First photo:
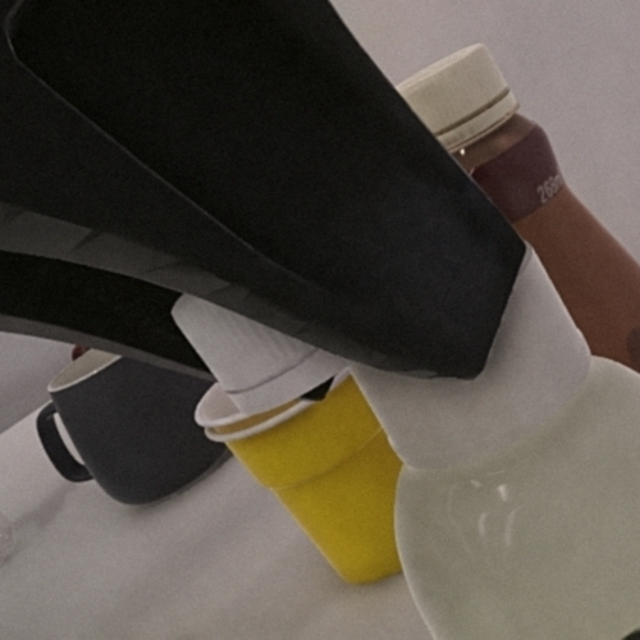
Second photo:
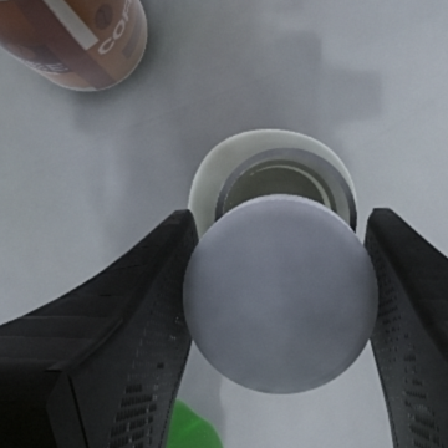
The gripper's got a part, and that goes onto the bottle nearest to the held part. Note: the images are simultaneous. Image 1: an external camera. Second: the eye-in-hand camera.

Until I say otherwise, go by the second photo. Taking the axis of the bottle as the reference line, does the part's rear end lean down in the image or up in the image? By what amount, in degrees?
down, 3 degrees
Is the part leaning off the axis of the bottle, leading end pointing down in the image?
no
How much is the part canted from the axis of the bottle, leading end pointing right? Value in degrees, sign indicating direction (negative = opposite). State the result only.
+6
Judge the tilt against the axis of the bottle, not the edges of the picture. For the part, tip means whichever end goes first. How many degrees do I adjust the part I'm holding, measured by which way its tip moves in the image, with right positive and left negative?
-6°
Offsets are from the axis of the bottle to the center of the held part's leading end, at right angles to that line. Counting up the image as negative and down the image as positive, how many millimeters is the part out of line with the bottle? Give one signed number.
+13.8 mm
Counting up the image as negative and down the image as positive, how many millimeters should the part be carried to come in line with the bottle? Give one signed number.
-13.8 mm
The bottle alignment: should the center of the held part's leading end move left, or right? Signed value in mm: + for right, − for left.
+1.6
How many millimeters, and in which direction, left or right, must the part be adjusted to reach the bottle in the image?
1.6 mm, right
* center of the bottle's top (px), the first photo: [434, 297]
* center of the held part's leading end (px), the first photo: [351, 326]
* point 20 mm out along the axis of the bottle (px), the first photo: [369, 183]
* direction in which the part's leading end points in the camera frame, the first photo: [0.57, 0.81, 0.16]
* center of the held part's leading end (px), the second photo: [280, 280]
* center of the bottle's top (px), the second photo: [286, 218]
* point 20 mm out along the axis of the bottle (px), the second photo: [296, 222]
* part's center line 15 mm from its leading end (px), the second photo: [279, 296]
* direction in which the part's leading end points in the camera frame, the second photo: [0.06, -0.04, 1.00]
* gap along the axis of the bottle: 4.1 mm
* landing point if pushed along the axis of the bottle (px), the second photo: [279, 278]
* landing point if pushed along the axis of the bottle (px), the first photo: [364, 350]
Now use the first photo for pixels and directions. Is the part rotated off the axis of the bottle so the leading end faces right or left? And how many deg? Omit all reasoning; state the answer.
right, 5 degrees
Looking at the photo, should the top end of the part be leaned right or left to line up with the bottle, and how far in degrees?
Right, 5°
